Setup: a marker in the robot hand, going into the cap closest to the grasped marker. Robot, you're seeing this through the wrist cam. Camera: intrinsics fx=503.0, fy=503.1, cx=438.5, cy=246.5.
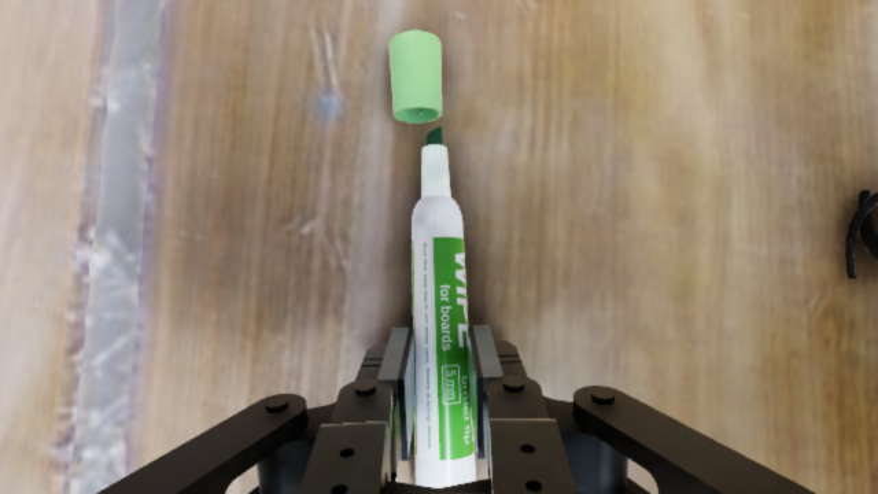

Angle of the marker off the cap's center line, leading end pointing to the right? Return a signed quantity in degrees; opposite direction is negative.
+1
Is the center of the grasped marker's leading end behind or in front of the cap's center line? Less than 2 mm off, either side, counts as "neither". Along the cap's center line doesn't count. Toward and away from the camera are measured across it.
neither
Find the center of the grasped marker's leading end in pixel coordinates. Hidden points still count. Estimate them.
[436, 127]
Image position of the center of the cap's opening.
[418, 115]
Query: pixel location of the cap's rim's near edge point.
[417, 107]
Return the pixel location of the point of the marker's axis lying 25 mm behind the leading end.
[439, 204]
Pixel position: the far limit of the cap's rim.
[418, 122]
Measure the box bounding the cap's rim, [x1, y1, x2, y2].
[397, 107, 438, 122]
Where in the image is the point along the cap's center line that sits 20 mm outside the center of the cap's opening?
[420, 176]
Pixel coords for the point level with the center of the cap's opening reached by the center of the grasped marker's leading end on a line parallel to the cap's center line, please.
[435, 113]
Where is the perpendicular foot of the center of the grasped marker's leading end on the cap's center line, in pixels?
[418, 128]
